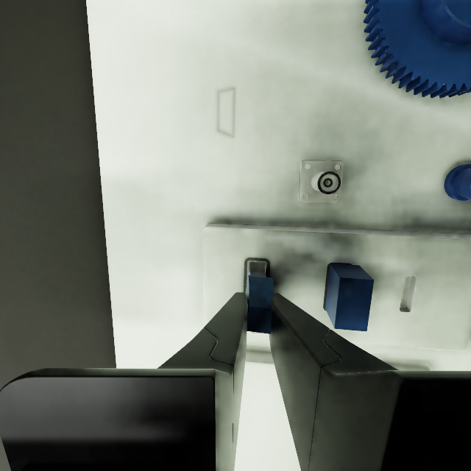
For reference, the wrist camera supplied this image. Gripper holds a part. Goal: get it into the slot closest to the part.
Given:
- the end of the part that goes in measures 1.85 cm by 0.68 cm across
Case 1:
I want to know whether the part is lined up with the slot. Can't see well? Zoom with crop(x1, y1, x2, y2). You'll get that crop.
crop(190, 230, 300, 340)
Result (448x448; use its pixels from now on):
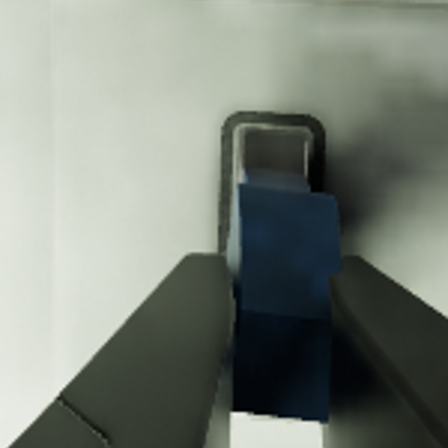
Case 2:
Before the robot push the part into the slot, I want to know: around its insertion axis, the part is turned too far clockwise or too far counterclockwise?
Too far clockwise
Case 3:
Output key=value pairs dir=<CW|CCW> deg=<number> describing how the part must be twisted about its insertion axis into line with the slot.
dir=CCW deg=7
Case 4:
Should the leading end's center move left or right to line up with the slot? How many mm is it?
right, 0.5 mm
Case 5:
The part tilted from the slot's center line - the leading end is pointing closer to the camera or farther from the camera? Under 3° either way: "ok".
ok
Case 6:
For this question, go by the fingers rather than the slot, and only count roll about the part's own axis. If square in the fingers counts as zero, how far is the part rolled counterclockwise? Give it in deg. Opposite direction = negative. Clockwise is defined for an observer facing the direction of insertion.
-7
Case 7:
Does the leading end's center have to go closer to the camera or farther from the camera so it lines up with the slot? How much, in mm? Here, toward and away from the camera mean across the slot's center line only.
closer, 3.8 mm
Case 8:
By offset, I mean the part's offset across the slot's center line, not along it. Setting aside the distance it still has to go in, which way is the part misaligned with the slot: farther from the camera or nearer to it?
Farther
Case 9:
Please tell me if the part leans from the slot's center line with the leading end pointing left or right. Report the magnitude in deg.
left, 7°
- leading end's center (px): (261, 249)
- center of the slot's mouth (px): (269, 214)
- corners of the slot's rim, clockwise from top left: (238, 127), (308, 131), (300, 299), (232, 294)
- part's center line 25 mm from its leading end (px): (284, 364)
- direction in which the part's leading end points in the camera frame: [-0.01, -0.20, 0.98]
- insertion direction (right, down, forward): [0.11, -0.22, 0.97]
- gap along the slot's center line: 1.0 mm
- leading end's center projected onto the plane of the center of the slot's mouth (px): (262, 245)
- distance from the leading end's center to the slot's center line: 3.8 mm
